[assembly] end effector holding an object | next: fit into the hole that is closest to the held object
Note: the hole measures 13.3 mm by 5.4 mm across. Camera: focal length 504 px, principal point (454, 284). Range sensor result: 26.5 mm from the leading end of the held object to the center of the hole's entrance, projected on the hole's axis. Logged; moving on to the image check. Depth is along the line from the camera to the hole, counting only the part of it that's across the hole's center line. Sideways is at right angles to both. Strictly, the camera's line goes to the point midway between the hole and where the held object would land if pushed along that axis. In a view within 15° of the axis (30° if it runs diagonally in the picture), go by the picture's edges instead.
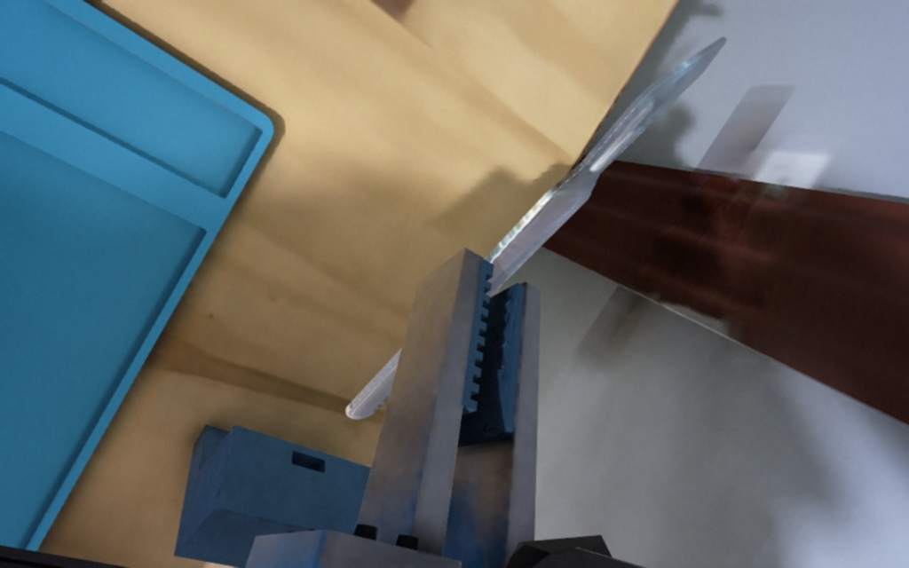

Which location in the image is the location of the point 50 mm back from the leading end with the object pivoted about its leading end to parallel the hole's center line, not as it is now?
(439, 324)
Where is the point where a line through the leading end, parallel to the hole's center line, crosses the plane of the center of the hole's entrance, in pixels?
(314, 458)
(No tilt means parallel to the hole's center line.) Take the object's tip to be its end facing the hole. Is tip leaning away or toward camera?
away
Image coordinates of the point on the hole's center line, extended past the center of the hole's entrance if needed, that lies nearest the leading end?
(347, 420)
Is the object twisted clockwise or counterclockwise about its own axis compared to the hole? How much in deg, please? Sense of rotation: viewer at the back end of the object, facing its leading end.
counterclockwise, 8°
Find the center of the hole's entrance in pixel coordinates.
(308, 461)
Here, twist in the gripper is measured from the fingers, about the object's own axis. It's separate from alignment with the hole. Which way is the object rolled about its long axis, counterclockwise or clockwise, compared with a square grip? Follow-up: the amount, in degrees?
counterclockwise, 10°
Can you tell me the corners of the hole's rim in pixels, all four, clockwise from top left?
(292, 450), (325, 460), (324, 473), (291, 463)
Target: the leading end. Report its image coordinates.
(352, 416)
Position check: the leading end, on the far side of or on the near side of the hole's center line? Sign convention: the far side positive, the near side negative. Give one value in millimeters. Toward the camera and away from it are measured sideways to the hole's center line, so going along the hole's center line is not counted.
3
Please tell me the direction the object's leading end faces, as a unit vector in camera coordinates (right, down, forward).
[-0.60, 0.64, 0.48]
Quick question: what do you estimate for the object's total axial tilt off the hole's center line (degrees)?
6°
